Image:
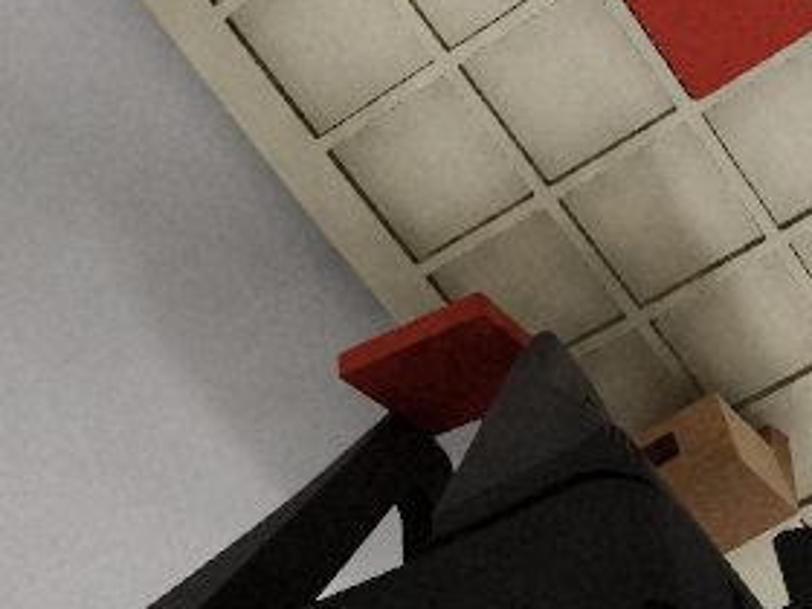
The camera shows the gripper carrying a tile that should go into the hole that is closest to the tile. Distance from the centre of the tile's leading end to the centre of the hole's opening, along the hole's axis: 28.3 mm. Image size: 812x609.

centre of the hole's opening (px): (611, 479)
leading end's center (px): (496, 401)
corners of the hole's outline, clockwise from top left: (546, 502), (672, 430), (680, 454), (552, 525)
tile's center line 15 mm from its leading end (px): (446, 364)
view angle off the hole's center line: 41 degrees
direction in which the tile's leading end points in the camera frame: [0.50, 0.59, 0.63]
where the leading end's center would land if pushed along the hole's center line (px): (588, 473)
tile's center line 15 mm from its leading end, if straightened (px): (439, 356)
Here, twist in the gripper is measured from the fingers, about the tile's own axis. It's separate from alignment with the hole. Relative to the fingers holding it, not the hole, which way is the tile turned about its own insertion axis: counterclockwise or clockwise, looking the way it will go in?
Clockwise
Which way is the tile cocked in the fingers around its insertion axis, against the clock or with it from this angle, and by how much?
With the clock, 6°
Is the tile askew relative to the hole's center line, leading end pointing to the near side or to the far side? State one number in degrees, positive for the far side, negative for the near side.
9
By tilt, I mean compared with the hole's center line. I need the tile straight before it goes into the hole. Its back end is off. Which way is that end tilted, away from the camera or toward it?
Toward the camera.
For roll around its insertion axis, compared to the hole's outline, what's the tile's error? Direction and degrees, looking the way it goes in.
Clockwise 7°
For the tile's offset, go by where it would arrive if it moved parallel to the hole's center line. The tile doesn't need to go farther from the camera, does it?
No, it doesn't.
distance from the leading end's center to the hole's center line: 5.6 mm
